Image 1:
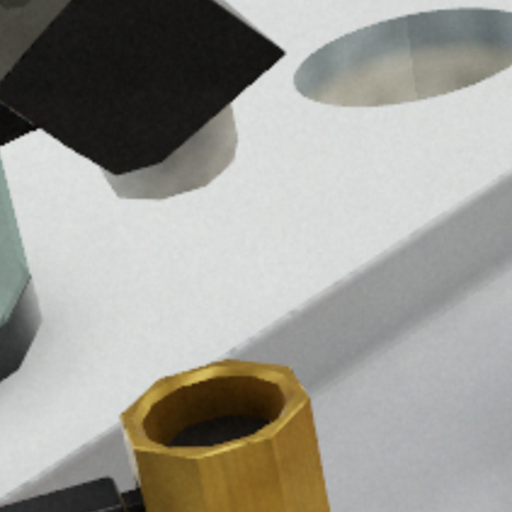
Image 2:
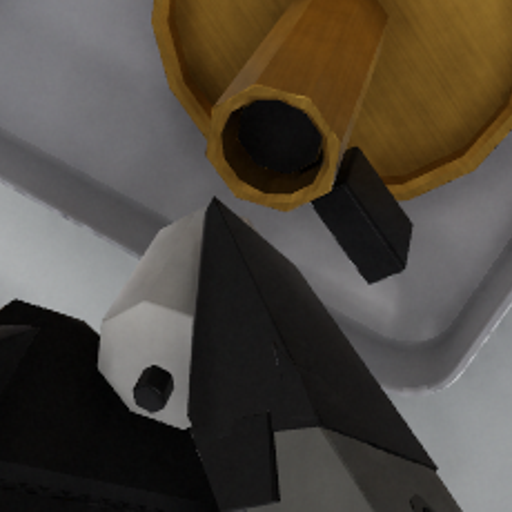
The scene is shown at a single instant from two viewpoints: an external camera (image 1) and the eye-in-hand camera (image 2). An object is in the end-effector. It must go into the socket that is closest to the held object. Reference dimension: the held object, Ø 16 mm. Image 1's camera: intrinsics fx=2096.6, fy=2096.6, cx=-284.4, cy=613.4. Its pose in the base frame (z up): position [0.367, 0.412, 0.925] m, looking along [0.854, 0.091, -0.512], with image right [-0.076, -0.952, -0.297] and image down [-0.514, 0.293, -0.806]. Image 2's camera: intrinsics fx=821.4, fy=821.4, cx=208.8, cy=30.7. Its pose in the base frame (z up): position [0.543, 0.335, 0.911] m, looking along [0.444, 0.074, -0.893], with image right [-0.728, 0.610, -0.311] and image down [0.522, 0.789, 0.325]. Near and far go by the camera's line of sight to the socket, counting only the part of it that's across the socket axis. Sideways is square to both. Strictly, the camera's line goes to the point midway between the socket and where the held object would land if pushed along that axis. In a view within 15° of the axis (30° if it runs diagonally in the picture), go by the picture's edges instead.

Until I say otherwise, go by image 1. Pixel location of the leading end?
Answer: (170, 173)

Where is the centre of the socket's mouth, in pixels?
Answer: (212, 405)

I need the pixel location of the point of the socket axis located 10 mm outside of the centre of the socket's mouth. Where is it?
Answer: (198, 338)

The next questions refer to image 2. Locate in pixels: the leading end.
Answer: (220, 254)

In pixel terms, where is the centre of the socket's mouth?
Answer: (270, 150)

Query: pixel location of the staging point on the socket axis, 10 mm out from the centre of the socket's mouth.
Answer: (255, 178)

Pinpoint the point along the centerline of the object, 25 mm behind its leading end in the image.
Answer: (154, 386)

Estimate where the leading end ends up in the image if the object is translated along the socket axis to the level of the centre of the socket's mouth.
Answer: (279, 143)

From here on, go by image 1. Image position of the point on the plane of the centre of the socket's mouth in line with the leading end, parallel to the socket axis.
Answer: (219, 412)

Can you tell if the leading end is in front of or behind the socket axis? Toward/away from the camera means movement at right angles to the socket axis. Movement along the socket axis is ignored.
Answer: in front

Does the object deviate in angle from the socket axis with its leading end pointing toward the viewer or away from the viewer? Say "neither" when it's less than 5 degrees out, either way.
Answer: neither
